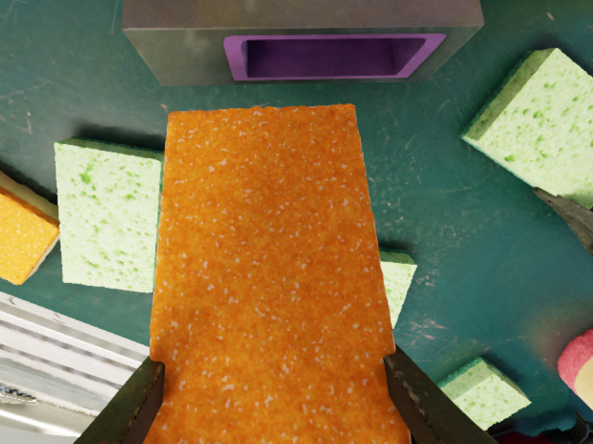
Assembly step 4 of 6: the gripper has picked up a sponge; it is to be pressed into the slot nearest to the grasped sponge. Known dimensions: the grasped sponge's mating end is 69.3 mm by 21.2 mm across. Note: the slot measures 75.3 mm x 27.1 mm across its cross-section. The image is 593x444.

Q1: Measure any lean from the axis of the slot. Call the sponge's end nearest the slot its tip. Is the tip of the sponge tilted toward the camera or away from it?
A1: away
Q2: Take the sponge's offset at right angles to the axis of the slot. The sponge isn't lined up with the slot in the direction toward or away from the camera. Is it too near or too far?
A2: Too near
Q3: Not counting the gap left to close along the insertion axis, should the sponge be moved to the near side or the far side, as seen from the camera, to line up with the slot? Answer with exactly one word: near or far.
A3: far
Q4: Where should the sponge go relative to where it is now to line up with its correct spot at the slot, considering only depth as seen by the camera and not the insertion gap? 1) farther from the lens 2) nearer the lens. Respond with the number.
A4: 1
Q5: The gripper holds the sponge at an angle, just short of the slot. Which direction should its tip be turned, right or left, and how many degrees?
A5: Right, 1.9 degrees
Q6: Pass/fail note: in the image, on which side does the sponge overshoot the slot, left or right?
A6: Left
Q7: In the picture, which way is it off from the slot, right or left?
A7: left
